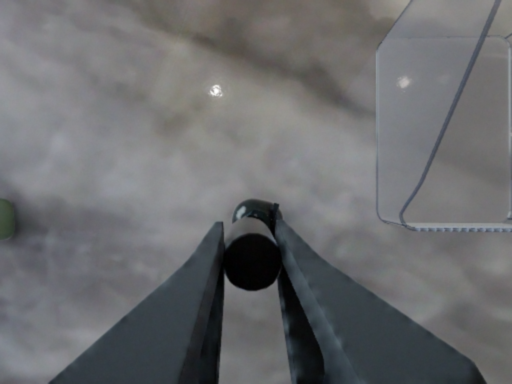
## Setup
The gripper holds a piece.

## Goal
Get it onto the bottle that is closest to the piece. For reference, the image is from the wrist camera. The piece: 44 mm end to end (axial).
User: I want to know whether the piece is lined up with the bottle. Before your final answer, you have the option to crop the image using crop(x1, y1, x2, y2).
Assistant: crop(220, 190, 320, 290)
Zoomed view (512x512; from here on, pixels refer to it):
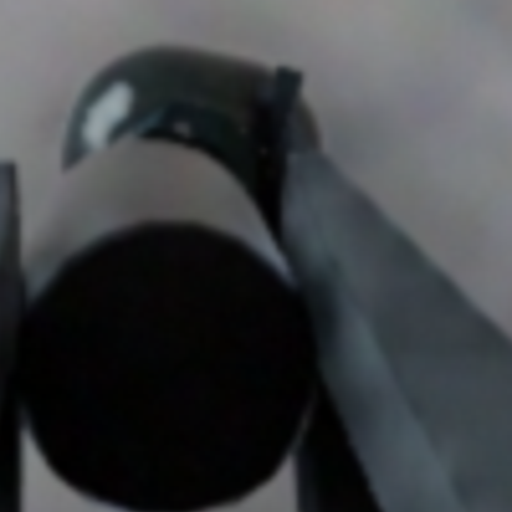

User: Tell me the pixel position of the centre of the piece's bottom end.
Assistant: (146, 255)

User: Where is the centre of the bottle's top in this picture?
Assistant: (165, 216)

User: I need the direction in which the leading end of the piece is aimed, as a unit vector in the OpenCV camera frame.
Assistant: [-0.05, -0.01, 1.00]

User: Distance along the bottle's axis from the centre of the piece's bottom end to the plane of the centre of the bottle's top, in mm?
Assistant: Hard to tell when looking along the axis: about 0 to 11 mm. A side view would help.

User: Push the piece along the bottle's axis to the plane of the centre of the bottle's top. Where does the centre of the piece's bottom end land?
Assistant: (149, 249)

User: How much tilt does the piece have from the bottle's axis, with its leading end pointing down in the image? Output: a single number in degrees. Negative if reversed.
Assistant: -1

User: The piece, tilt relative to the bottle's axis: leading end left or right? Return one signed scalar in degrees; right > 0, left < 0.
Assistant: -6

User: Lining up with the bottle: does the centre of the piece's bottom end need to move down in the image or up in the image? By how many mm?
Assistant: up, 3.0 mm

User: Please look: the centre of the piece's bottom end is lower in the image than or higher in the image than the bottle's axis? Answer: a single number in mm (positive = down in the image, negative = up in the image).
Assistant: 3.0
